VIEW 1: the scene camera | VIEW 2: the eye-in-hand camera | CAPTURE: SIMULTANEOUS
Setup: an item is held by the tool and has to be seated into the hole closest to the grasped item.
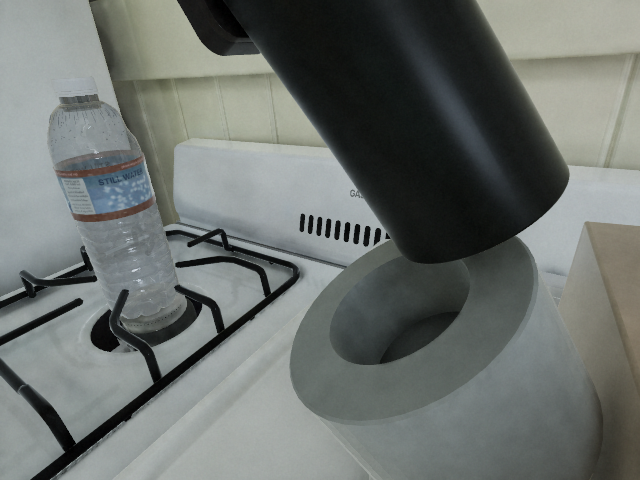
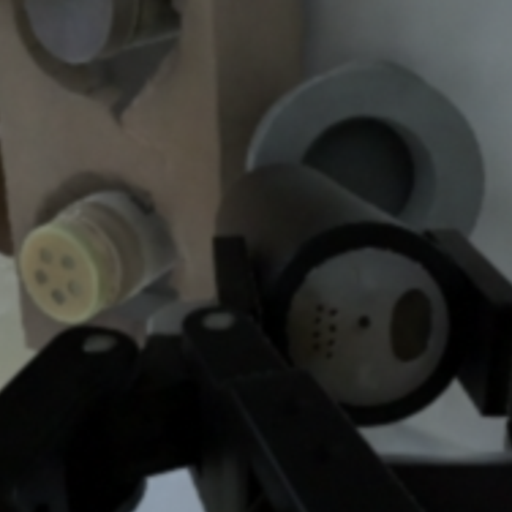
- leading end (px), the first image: [474, 209]
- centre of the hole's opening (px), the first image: [393, 300]
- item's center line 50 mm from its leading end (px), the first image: [357, 21]
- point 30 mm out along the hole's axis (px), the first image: [334, 215]
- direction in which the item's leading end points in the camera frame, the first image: [0.60, 0.76, 0.27]
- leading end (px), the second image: [282, 230]
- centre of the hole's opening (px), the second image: [366, 183]
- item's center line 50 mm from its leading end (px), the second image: [316, 272]
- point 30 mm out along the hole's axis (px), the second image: [386, 195]
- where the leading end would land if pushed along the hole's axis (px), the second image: [279, 224]
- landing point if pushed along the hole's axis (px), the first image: [494, 248]
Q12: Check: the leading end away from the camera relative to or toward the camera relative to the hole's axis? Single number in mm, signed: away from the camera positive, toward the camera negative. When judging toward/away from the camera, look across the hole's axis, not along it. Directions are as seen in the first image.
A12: -0.4
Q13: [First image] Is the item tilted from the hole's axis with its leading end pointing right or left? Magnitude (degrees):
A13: right, 3°
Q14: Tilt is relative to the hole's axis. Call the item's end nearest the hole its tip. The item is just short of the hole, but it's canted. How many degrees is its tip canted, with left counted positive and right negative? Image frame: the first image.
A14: -3°
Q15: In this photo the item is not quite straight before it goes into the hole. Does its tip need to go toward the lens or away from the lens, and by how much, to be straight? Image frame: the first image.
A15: Away from the lens, 4°
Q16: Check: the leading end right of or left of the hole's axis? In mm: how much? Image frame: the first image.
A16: right, 29.2 mm
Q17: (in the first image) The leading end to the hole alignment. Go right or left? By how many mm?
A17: left, 29.2 mm
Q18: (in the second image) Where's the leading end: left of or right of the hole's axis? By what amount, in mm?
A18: left, 26.1 mm
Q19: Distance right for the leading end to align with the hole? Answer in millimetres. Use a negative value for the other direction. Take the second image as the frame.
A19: 26.1
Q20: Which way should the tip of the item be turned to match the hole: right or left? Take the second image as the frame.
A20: Right
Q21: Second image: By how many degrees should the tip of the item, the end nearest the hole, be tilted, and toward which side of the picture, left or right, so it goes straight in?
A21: 4° to the right
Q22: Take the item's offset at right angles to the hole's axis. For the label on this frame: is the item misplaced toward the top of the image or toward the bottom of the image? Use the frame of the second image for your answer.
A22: Bottom
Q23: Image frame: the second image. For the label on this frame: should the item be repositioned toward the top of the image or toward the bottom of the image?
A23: Top
